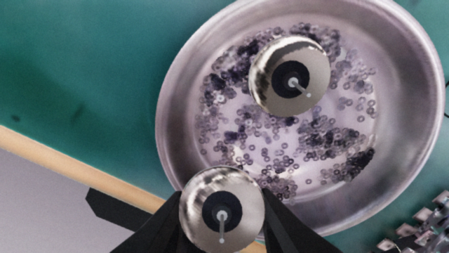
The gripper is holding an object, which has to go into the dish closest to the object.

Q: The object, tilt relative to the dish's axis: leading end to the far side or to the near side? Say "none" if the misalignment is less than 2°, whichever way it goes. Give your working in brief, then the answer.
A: If it were straight, the object would be seen about 44° from end-on
It's seen about 18° from end-on
Its rear end leans 44 - 18 = 26° to the near side, so its leading end points to the far side
So: far side
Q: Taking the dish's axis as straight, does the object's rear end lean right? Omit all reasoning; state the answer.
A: yes
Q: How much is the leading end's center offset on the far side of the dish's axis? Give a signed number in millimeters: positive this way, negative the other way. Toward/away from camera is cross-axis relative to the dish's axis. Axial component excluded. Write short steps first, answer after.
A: Leading end at [222, 207], dish at [293, 144]
Gap along the axis ≈ 15.3 mm
Pushed straight in, it lands at [223, 186]
Its miss has a component of 28.4 px to the far side
Scale that way ≈ 1.67 px/mm
Offset = 28.4 / 1.67 = 17.0 mm
So: 17.0
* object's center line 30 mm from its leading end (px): [221, 238]
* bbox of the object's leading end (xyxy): [179, 165, 264, 251]
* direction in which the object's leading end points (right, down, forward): [-0.01, 0.04, 1.00]
